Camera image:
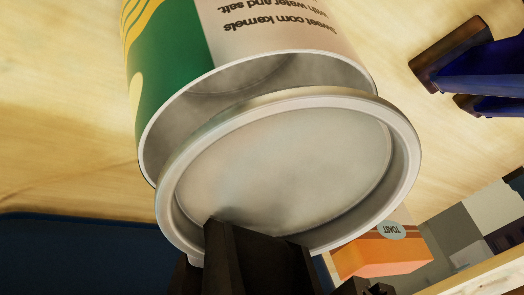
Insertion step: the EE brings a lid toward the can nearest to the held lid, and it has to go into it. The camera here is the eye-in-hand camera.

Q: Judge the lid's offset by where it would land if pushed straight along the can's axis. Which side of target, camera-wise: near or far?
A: Far.

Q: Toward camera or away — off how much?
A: 4.2 mm away from the camera.

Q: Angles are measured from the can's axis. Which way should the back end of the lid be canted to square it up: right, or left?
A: It should be canted right.

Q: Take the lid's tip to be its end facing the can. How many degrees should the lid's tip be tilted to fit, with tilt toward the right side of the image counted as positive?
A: -3°

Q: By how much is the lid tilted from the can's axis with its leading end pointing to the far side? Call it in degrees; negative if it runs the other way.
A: 9

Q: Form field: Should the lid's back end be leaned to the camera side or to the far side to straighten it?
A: The back end should be leaned 9° to the far side.
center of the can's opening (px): [263, 144]
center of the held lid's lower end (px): [284, 173]
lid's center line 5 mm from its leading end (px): [289, 187]
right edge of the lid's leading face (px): [391, 138]
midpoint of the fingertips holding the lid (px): [233, 242]
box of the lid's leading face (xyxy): [172, 84, 390, 234]
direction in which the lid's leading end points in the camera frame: [-0.20, -0.72, 0.67]
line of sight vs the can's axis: 57°
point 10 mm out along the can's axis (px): [274, 175]
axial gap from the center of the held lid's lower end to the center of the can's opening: 8.0 mm
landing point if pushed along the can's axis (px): [275, 148]
